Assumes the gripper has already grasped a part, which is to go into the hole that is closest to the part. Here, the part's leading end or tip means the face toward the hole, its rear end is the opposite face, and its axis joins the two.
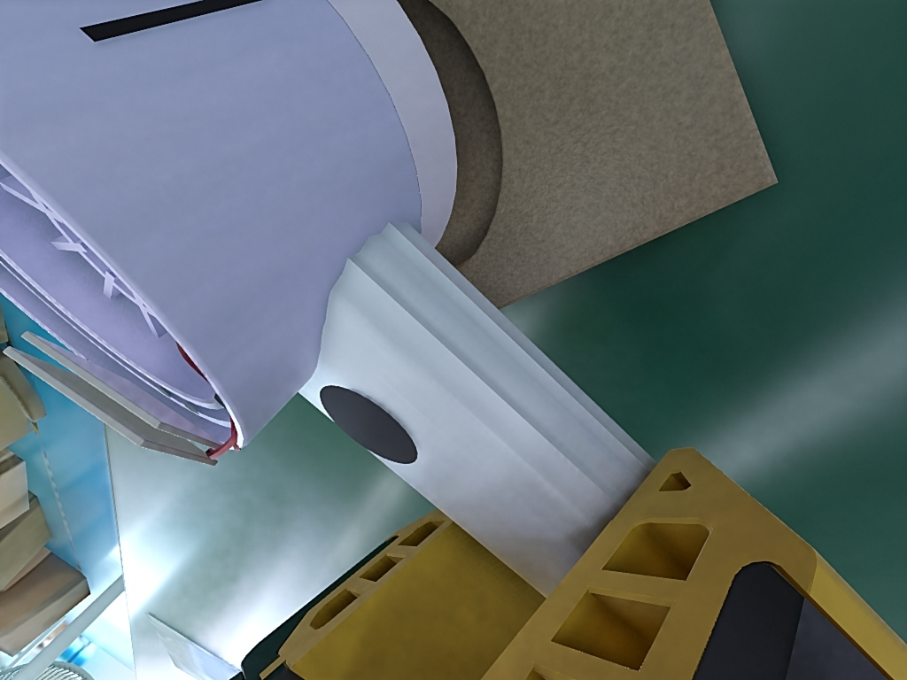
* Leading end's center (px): (322, 133)
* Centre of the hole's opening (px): (360, 161)
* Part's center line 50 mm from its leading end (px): (74, 272)
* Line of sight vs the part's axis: 49 degrees
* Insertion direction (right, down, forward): [0.35, -0.49, 0.80]
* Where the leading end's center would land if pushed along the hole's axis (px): (358, 127)

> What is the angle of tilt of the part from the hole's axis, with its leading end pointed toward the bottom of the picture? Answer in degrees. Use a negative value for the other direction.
-12

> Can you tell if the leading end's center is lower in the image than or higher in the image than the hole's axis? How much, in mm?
Higher, 7.1 mm

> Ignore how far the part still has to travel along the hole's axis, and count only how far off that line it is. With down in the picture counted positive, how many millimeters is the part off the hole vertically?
-7.1 mm

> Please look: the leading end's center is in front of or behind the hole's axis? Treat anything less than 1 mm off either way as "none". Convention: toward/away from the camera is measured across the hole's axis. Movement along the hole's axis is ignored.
In front

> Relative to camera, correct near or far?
Far

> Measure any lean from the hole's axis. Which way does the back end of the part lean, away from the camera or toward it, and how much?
Away from the camera, 12 degrees.
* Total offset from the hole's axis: 7.4 mm
